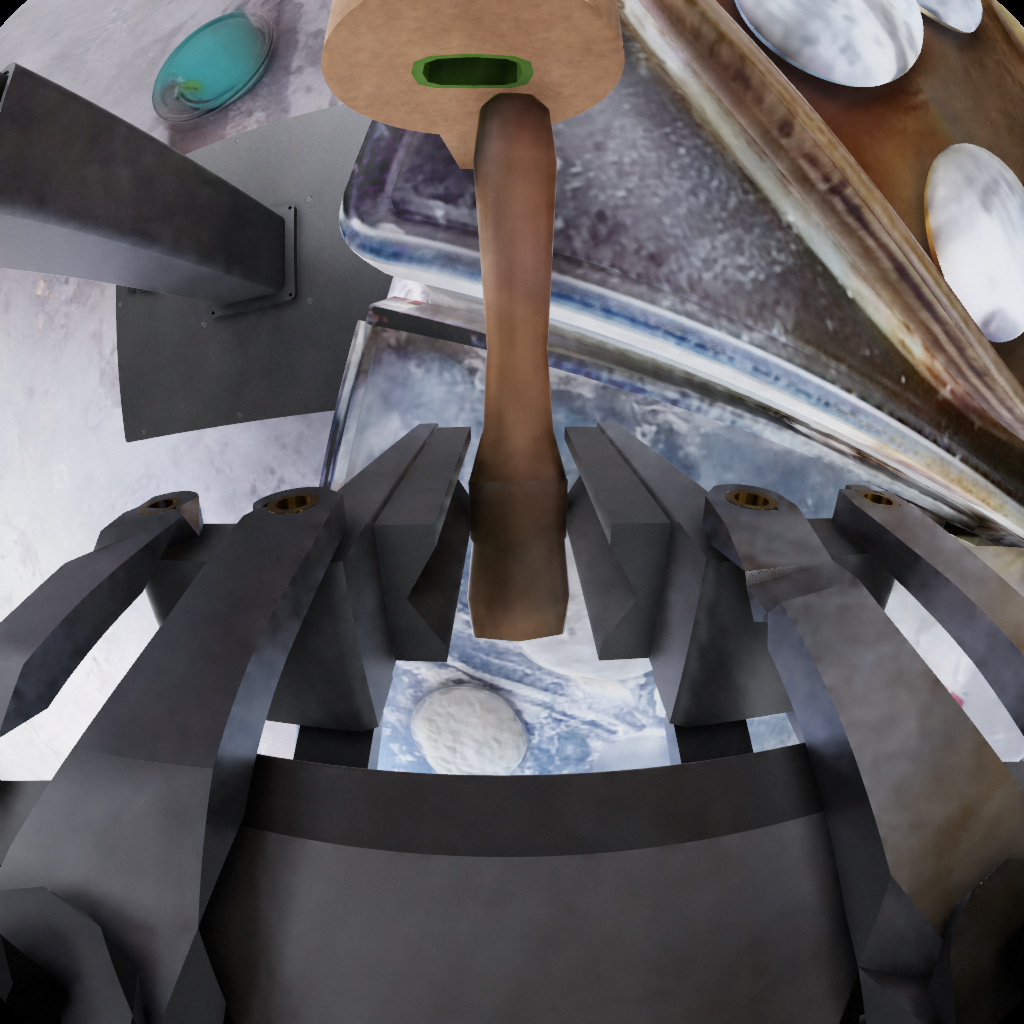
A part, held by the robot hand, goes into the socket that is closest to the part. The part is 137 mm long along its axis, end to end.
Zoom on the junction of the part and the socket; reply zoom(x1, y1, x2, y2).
zoom(390, 50, 740, 400)
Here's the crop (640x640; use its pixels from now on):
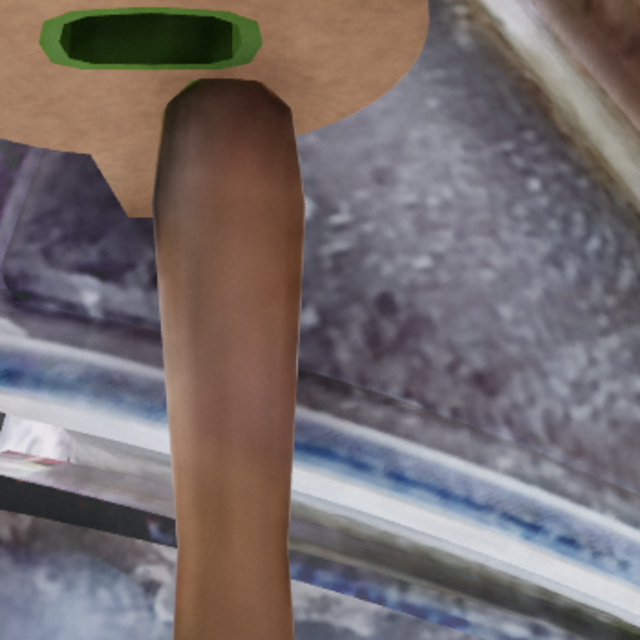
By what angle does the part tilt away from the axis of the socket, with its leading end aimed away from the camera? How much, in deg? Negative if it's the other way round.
5
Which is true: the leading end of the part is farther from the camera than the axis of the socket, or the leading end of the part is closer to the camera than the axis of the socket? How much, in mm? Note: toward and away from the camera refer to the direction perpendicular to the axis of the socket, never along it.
closer, 1.2 mm
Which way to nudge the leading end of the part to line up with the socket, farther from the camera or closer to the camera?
farther
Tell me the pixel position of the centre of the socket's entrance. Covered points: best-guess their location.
x=150, y=40
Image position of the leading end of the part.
x=227, y=83
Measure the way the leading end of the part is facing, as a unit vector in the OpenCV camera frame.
[-0.01, -0.99, -0.17]
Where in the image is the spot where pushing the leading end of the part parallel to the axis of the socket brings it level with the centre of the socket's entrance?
x=226, y=35
